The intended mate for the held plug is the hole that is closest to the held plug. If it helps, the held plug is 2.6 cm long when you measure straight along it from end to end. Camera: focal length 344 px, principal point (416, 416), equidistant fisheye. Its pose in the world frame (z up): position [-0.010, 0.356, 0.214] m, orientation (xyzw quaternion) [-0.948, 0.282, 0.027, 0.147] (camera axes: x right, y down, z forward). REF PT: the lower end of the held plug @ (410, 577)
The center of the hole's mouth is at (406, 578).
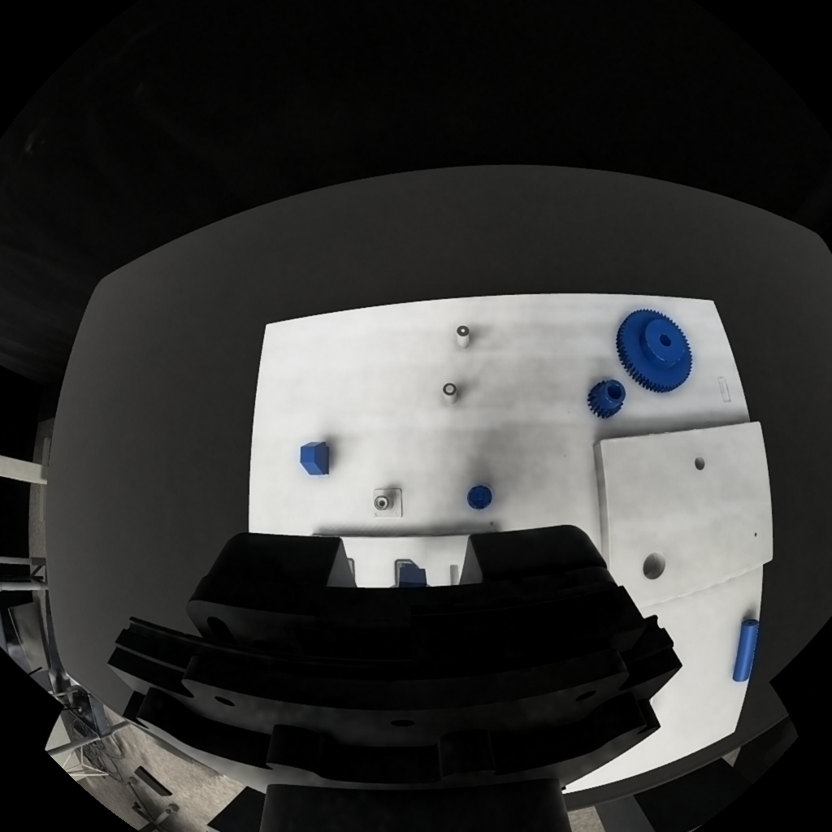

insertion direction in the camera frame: [0.13, 0.26, 0.96]
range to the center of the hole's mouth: 20.6 cm
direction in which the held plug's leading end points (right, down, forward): [-0.03, 0.01, 1.00]
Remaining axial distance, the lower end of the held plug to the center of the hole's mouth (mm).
Can't tell exactly when looking along the axis: probably 9 to 31 mm. A look from the side would settle it.
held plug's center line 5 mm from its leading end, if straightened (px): (409, 579)
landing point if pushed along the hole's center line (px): (416, 570)
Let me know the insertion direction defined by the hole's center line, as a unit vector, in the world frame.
[0.00, 0.00, -1.00]
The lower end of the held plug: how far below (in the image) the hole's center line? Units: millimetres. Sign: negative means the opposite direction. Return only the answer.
-4.9
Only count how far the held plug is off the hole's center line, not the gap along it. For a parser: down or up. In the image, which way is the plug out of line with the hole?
up
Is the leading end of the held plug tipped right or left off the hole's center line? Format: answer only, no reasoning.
left
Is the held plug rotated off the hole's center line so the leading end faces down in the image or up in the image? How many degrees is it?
15 degrees up
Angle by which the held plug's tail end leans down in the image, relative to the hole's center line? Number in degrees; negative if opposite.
15
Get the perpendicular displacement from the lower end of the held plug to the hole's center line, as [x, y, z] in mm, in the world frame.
[-7.6, -1.1, 0.0]
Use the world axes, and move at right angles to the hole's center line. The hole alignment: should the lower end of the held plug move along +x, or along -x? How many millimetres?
7.6 mm -x
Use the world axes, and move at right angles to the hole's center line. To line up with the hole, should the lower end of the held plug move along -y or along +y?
-y
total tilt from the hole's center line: 17 degrees
